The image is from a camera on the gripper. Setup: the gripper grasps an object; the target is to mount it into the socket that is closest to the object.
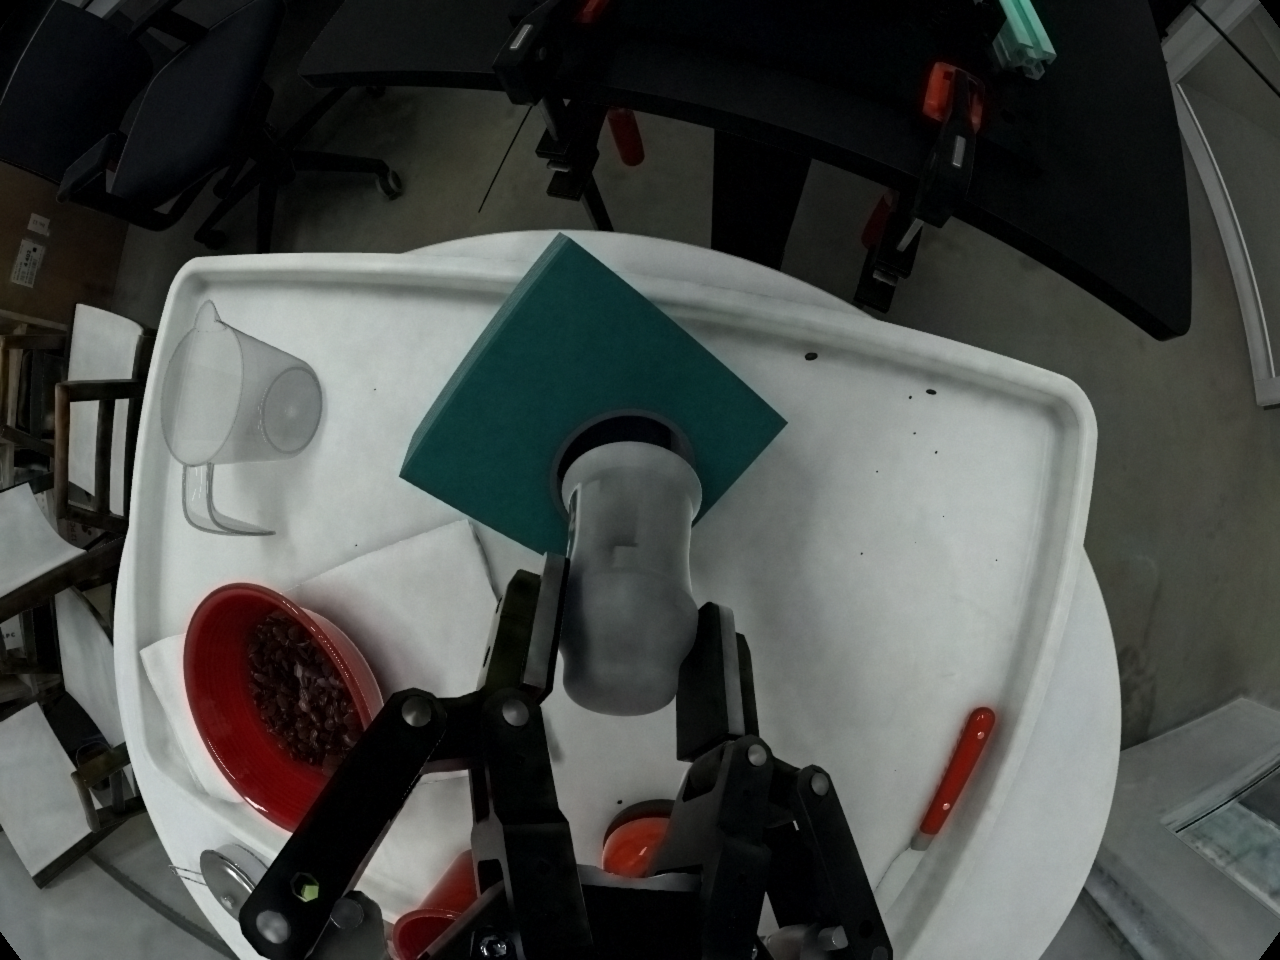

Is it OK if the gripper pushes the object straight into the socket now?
No. Tilt the object's tail end 19° right and 9° closer to the camera, pivoting on its leading end. Then guide it straight in.
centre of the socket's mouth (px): [624, 478]
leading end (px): [631, 493]
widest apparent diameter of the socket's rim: 135 px
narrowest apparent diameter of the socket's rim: 115 px
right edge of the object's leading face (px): [700, 481]
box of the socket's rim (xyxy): [556, 415, 689, 534]
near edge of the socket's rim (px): [600, 421]
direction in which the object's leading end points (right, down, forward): [0.03, -0.70, 0.72]
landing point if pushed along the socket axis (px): [625, 478]
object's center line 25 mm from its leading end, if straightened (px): [650, 537]
